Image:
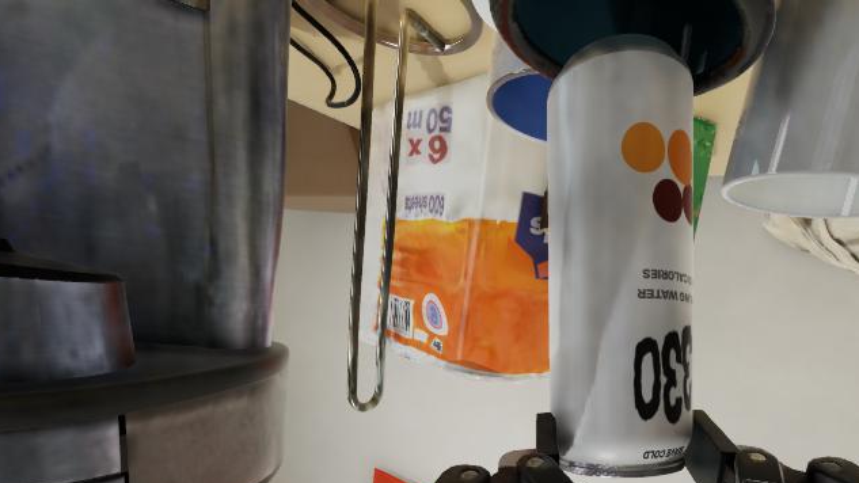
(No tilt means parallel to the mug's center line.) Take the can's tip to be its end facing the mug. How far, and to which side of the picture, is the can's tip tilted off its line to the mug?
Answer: 11° to the left
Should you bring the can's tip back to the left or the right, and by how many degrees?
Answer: The right, 11°
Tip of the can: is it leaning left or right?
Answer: Left.
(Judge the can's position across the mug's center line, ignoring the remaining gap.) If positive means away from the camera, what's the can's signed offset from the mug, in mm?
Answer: -4 mm
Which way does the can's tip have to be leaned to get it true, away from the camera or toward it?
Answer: Toward
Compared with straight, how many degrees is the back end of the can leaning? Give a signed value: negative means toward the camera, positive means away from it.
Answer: -11°
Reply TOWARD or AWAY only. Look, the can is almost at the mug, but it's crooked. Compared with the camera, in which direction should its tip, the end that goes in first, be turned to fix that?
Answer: TOWARD
